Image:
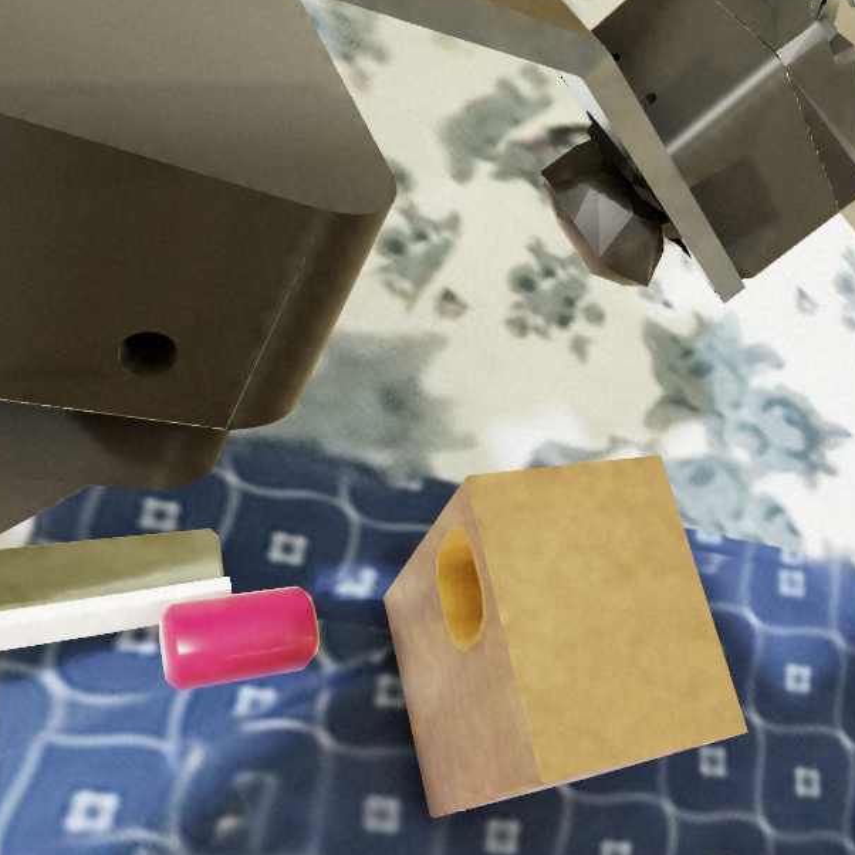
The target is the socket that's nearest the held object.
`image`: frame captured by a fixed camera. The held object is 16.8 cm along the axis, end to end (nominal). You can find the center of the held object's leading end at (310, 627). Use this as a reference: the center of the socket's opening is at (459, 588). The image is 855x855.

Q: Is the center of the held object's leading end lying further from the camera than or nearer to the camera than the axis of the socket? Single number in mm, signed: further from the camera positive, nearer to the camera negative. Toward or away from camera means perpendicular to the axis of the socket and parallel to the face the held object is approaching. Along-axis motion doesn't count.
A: -1.8

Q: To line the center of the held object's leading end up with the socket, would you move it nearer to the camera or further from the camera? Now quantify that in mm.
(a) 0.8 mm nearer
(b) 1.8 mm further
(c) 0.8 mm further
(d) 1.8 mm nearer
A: b

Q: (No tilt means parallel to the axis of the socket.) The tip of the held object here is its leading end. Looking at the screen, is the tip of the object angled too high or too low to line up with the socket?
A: Too low

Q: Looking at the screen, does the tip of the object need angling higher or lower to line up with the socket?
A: Higher

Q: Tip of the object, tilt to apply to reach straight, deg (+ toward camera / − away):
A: 3°

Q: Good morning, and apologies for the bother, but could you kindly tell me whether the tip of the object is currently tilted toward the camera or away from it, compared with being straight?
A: Away

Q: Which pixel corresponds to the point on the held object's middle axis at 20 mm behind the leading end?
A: (164, 647)

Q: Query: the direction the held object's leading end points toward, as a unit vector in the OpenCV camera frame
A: [0.89, -0.09, 0.45]

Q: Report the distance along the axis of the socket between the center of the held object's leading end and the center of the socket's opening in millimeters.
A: 24.3 mm

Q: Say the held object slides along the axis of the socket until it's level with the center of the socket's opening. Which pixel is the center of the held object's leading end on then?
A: (465, 601)

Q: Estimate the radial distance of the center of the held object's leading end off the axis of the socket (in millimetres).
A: 2.8
